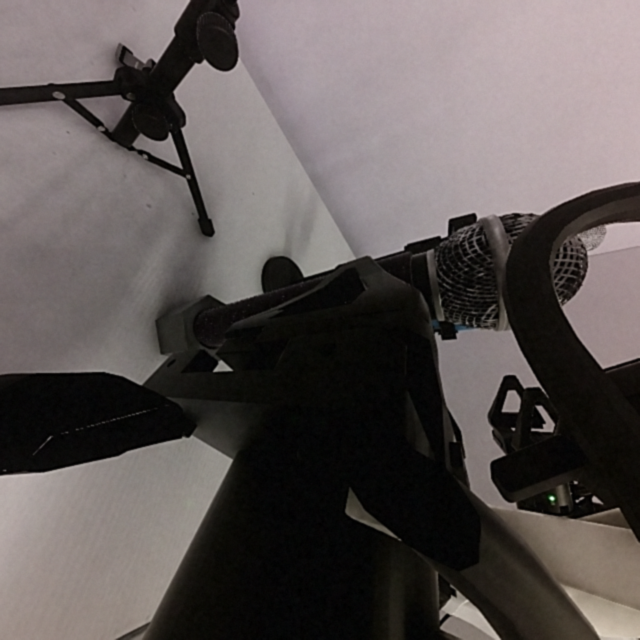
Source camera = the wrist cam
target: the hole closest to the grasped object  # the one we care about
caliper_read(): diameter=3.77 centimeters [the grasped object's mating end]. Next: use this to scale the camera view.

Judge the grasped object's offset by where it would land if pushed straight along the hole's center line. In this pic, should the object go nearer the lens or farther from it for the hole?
Farther
